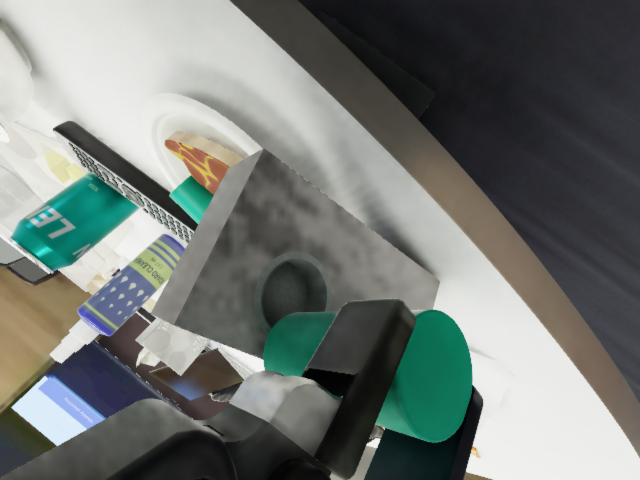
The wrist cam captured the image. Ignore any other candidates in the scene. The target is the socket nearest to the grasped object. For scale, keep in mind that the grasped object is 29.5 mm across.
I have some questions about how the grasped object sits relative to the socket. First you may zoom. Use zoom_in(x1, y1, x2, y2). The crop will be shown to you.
zoom_in(170, 150, 500, 480)
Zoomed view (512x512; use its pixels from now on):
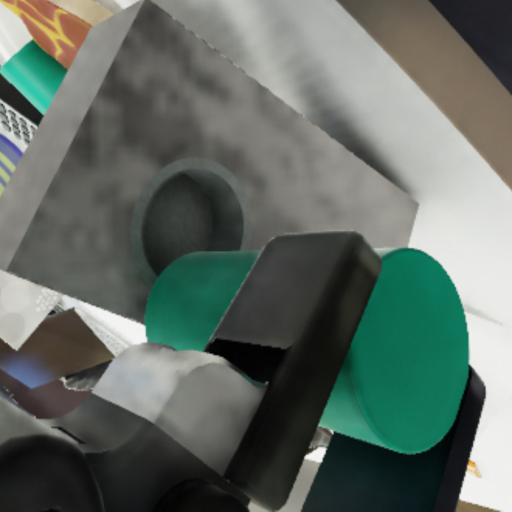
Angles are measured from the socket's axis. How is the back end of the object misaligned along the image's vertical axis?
Tilted up
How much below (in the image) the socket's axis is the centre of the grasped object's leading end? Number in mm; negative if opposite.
20.0
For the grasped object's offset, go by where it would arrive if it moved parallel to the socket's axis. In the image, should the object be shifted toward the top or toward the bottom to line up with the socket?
Toward the top
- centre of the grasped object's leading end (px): [199, 315]
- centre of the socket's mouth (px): [195, 228]
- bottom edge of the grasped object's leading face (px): [187, 382]
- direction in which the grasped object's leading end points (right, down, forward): [-0.60, 0.17, 0.78]
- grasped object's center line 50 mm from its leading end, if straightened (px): [365, 375]
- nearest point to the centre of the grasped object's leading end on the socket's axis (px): [217, 231]
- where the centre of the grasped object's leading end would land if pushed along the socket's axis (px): [178, 307]
